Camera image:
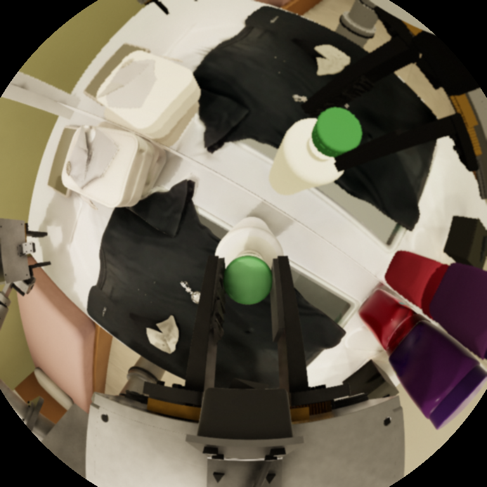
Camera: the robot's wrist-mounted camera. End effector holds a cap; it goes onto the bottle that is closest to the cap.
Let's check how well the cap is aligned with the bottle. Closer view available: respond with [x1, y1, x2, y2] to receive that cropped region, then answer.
[190, 220, 290, 320]
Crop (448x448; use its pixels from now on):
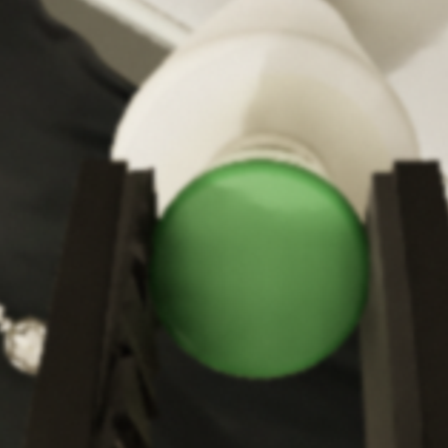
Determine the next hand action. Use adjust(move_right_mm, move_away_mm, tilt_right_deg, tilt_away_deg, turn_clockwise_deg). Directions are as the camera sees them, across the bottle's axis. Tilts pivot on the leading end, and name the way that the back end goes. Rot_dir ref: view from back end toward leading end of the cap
adjust(0.4, 0.2, 0, 10, 0)
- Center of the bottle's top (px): (265, 211)
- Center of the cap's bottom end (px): (261, 243)
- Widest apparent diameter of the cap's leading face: 190 px
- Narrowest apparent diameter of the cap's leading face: 184 px
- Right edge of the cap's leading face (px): (356, 248)
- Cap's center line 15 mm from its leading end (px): (260, 259)
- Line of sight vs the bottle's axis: 18 degrees
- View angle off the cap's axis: 10 degrees
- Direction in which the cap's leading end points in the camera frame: [0.03, -0.01, 1.00]
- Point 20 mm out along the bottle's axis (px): (263, 247)
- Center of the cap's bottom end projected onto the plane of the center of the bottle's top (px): (263, 210)
